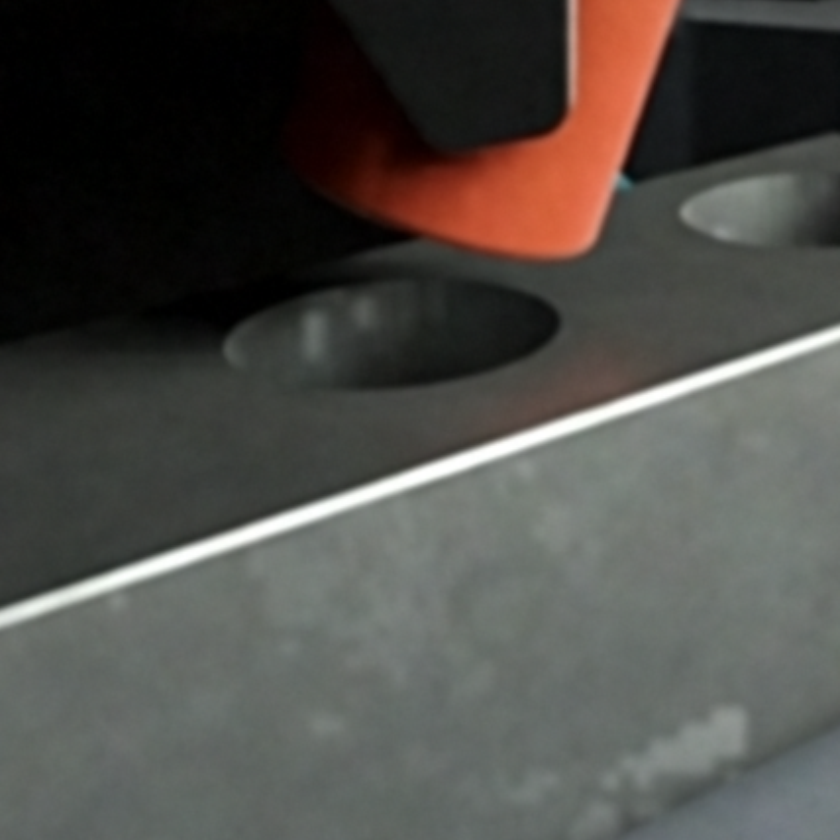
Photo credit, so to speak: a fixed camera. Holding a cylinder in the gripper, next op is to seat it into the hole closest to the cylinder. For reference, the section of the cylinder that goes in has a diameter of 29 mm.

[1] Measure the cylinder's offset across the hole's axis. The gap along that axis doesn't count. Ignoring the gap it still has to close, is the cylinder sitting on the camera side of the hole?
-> No
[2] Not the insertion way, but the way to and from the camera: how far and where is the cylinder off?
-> 2.7 mm too far from the camera
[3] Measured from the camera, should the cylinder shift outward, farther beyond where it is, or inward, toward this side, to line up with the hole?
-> Inward
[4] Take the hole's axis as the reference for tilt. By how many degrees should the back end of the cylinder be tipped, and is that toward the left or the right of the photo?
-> 22°, toward the left.
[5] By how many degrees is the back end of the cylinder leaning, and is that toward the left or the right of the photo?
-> 22°, toward the right.
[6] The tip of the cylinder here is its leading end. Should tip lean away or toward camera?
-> toward
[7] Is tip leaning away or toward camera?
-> away
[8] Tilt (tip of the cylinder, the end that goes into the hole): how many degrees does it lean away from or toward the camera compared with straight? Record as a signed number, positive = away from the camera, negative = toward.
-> 3°
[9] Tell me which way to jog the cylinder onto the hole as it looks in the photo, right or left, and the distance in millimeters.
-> Left, 4.7 millimeters
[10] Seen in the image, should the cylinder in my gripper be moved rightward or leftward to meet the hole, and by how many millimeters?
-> Leftward, 4.7 mm
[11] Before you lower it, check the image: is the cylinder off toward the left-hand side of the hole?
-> No
